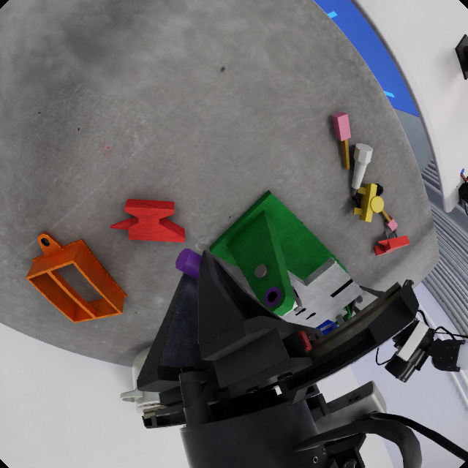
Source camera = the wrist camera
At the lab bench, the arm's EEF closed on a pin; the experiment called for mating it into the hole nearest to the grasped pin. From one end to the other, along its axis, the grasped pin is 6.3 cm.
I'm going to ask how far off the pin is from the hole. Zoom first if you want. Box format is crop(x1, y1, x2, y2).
crop(210, 260, 310, 360)
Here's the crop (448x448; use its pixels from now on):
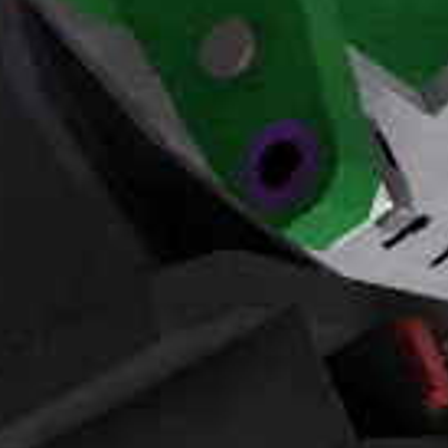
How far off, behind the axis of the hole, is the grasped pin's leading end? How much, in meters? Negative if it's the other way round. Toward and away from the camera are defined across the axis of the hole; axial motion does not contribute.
-0.0027
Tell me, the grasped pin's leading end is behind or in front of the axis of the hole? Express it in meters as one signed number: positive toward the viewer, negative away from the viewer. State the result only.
0.0027
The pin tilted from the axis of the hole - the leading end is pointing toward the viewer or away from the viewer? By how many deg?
Hard to tell from this view: somewhere between 2 degrees toward and 27 degrees away. I'd look again from closer, or from another side.
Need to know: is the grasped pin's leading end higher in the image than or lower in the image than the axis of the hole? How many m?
0.0055 m lower
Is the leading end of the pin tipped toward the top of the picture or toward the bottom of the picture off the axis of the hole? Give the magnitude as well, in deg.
Hard to tell from this view: probably between 16 degrees up and 13 degrees down. I'd look again from closer, or from another side.
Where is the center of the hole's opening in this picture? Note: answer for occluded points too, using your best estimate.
[279, 164]
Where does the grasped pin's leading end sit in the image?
[173, 150]
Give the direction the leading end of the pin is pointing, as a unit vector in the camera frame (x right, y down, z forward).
[0.68, 0.49, 0.55]
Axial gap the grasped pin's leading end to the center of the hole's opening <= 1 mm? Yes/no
No
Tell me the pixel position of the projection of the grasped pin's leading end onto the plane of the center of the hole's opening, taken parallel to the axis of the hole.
[277, 194]
